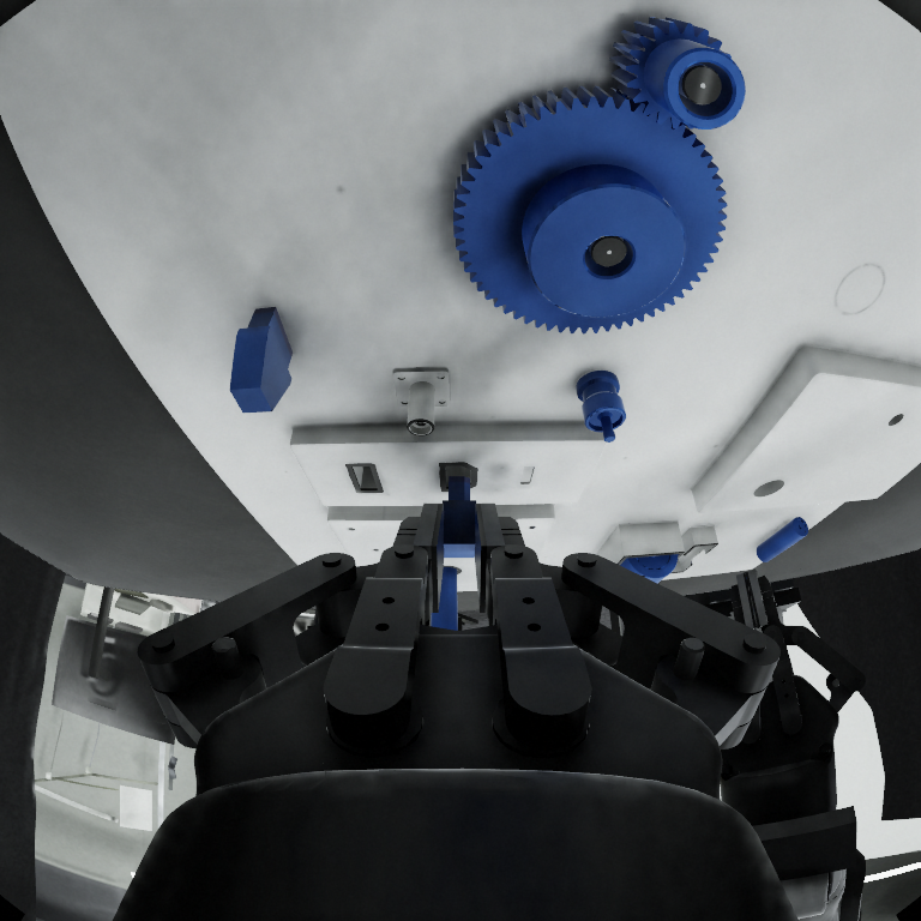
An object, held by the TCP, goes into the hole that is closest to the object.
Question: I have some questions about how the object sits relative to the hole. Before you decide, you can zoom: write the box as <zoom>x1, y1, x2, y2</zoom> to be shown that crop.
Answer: <zoom>390, 400, 540, 550</zoom>
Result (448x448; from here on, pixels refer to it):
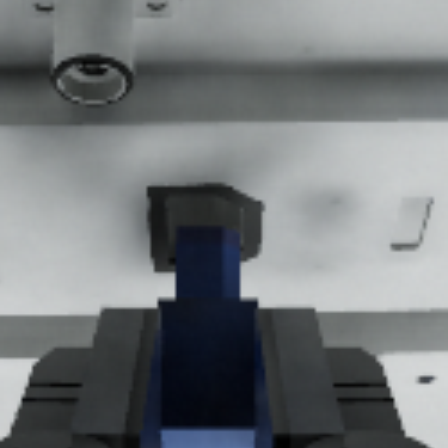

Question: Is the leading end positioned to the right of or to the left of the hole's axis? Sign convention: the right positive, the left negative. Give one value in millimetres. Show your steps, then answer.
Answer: Leading end at (207, 251), hole at (205, 231)
Gap along the axis ≈ 4.0 mm
Pushed straight in, it lands at (207, 225)
Its miss has a component of 2.1 px to the right
Scale that way ≈ 7.59 px/mm
Offset = 2.1 / 7.59 = 0.3 mm
Final answer: 0.3

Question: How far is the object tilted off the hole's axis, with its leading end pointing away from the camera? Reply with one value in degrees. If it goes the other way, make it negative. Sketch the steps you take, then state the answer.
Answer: Leading end at (207, 251)
20 mm back along its center line: (207, 400)
If it were straight, that would be at (210, 393)
The difference has a component of 7.1 px further from the camera
At about 3.1 px/mm, that's 7.1 / 3.1 = 2.3 mm
Its tail end leans asin(2.3 / 20) = 7° that way, so its leading end points nearer to the camera
Final answer: -7

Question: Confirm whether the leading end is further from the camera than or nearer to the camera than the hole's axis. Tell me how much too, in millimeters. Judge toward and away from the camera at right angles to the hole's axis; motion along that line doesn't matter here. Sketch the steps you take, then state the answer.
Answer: Leading end at (207, 251), hole at (205, 231)
Gap along the axis ≈ 4.0 mm
Pushed straight in, it lands at (207, 225)
Its miss has a component of 6.2 px nearer to the camera
Scale that way ≈ 3.77 px/mm
Offset = 6.2 / 3.77 = 1.6 mm
Final answer: 1.6 mm nearer

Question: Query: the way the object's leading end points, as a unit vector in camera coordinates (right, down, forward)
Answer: [0.00, -0.90, 0.43]
